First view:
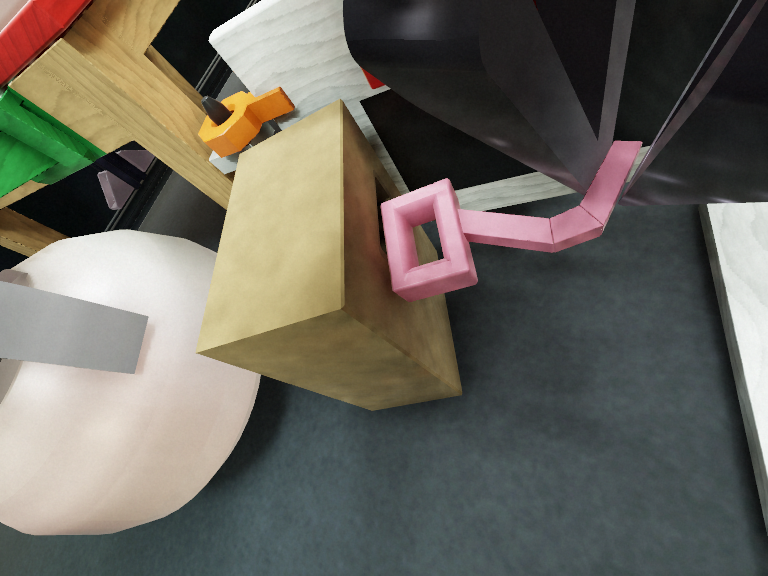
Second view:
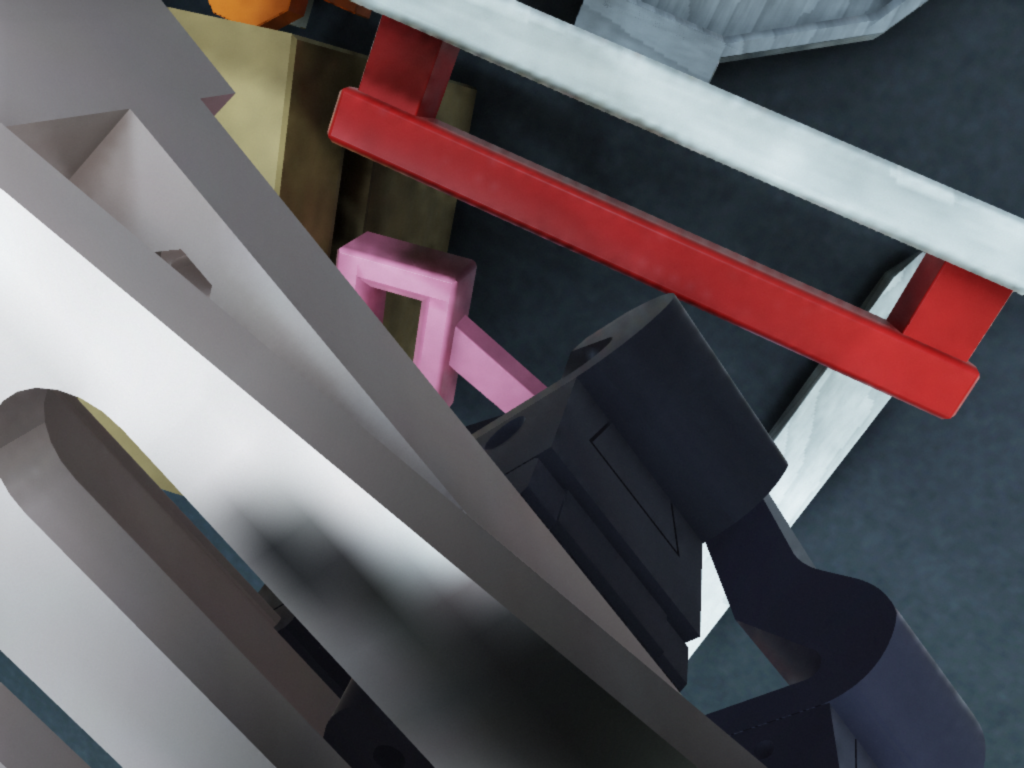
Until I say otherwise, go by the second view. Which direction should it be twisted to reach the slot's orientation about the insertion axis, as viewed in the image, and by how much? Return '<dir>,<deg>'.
clockwise,9
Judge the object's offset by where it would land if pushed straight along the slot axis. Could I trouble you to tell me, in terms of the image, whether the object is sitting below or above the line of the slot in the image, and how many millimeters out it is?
Below, 14.5 mm
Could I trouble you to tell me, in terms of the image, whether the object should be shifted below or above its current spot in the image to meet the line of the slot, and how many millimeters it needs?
Above, 14.5 mm
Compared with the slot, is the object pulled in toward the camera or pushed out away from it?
Pushed out
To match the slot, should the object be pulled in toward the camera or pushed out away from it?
Pulled in
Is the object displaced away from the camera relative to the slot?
Yes
